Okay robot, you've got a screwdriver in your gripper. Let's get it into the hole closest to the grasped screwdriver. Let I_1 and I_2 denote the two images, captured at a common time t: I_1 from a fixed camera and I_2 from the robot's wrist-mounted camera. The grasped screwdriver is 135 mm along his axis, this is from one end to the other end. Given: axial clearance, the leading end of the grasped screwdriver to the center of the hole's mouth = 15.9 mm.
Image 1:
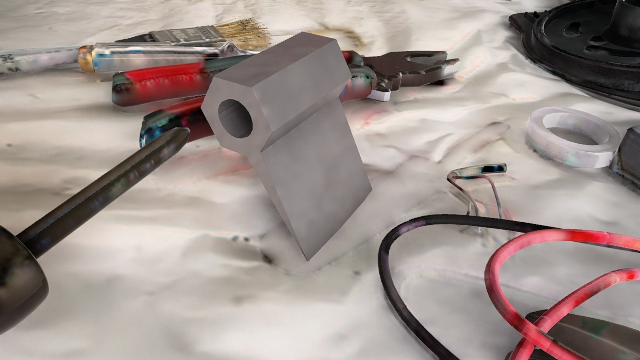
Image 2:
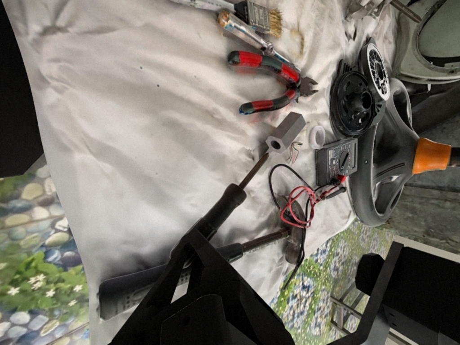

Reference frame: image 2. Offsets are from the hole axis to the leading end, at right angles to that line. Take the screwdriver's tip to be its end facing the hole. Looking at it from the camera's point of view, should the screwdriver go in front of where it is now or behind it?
behind
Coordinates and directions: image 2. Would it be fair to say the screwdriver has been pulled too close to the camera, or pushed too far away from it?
pulled
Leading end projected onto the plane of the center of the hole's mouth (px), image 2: (276, 143)
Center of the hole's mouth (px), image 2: (275, 144)
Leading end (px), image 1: (188, 130)
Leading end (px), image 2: (268, 152)
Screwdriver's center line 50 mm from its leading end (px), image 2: (238, 188)
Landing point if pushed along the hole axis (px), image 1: (228, 106)
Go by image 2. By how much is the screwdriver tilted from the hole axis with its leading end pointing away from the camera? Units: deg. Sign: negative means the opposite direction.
-4.4
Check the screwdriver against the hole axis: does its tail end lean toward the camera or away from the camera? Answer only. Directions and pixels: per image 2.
Away
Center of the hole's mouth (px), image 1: (235, 119)
